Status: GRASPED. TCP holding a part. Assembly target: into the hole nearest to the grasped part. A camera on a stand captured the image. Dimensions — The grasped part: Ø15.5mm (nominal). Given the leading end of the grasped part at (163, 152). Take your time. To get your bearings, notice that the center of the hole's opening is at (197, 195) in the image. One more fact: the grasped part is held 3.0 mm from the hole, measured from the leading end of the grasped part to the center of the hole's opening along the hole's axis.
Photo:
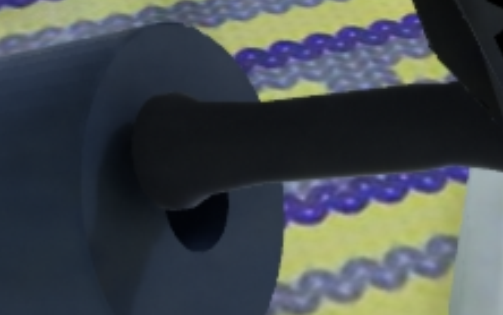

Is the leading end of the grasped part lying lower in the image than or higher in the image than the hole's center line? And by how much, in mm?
7 mm higher

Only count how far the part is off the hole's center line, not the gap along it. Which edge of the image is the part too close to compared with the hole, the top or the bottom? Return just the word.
top

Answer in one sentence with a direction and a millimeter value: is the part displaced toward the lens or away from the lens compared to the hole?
It is displaced 11 mm toward the lens.

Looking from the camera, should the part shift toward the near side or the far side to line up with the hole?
Far side

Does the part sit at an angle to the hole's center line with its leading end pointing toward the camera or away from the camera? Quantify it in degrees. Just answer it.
1° toward

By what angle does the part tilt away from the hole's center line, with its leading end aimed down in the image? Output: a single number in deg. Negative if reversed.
-2
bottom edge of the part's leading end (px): (168, 210)
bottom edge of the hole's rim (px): (203, 252)
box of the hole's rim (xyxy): [163, 139, 228, 252]
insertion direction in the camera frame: [-0.86, 0.12, 0.50]
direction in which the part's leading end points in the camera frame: [-0.88, 0.09, 0.47]
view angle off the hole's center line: 55°
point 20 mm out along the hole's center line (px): (318, 183)
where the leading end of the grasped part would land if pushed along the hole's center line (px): (145, 154)
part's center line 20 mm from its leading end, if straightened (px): (292, 135)
